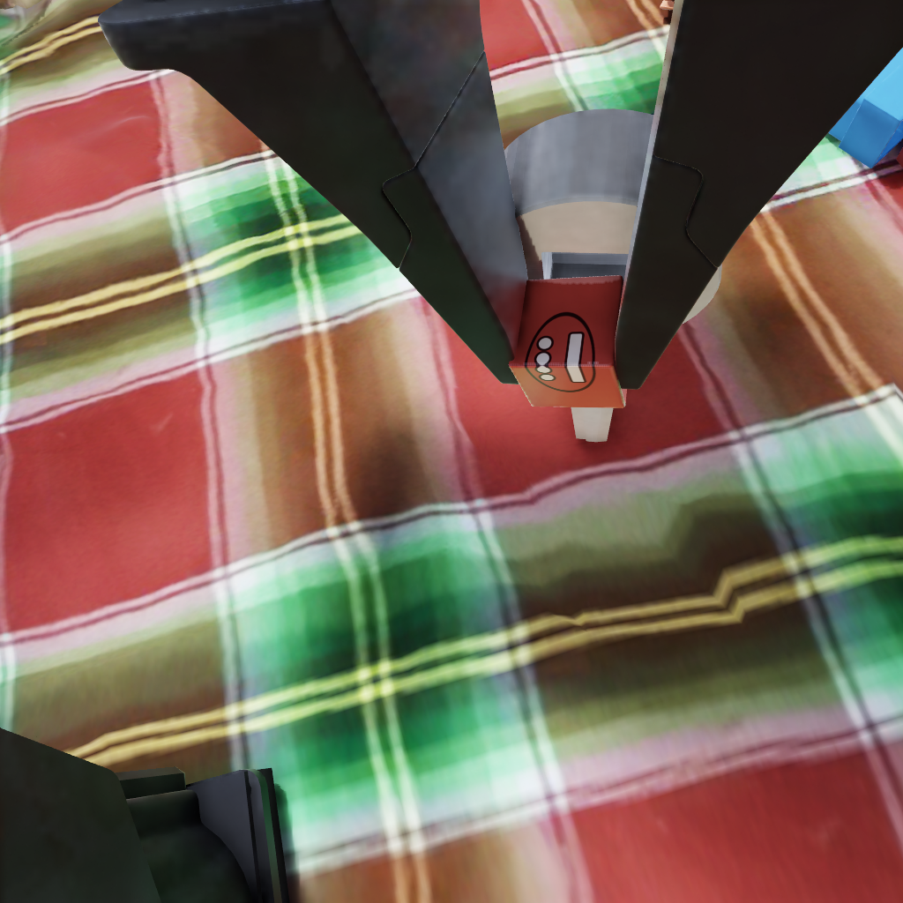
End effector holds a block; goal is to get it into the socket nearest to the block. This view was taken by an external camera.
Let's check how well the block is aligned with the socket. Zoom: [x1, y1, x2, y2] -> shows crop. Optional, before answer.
[470, 190, 740, 460]
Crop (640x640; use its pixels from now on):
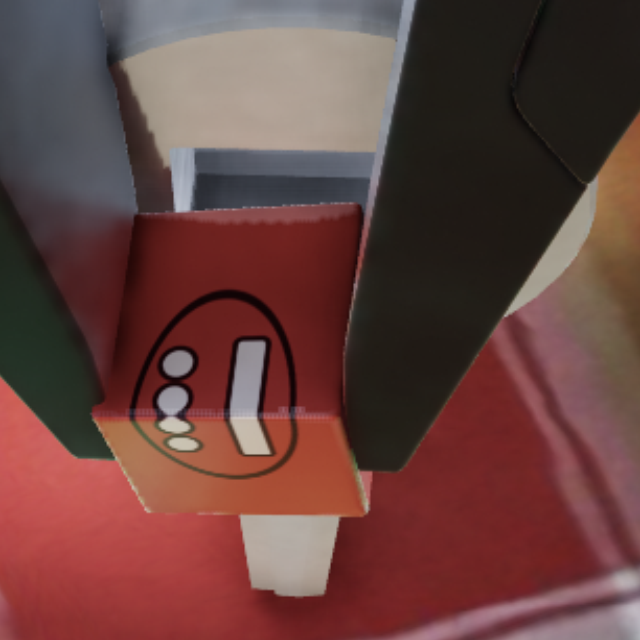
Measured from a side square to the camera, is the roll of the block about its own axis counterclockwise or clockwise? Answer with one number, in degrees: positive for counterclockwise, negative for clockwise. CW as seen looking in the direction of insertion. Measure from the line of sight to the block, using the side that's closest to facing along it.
14
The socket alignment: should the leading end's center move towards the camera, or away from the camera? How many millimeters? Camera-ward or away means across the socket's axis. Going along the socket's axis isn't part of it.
2 mm away
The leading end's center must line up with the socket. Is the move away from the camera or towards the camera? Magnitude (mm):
2 mm away
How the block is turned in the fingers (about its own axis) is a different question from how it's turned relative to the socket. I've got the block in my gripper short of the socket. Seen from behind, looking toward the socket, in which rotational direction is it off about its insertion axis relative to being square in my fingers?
Counter-clockwise
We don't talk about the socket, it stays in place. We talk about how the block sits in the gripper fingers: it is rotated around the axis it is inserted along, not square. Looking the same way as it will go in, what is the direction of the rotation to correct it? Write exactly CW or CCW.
CW
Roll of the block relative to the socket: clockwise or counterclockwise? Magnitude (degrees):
9° counterclockwise
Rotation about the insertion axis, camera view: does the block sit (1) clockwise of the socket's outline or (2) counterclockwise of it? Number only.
2
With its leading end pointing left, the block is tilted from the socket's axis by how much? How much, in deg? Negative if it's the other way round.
0
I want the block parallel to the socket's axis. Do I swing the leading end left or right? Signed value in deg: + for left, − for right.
0
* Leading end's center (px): x=259, y=268
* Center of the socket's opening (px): x=291, y=219
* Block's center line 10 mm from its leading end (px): x=245, y=382
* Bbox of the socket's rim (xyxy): [168, 147, 420, 284]
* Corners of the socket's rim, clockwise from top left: x=168, y=147, x=420, y=153, x=403, y=284, x=181, y=275
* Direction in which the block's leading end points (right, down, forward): [0.17, -0.93, 0.32]
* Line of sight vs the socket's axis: 56°
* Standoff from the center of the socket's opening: 6 mm
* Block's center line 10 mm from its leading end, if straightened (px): x=246, y=381
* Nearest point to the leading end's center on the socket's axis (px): x=284, y=280
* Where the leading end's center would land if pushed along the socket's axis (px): x=266, y=205
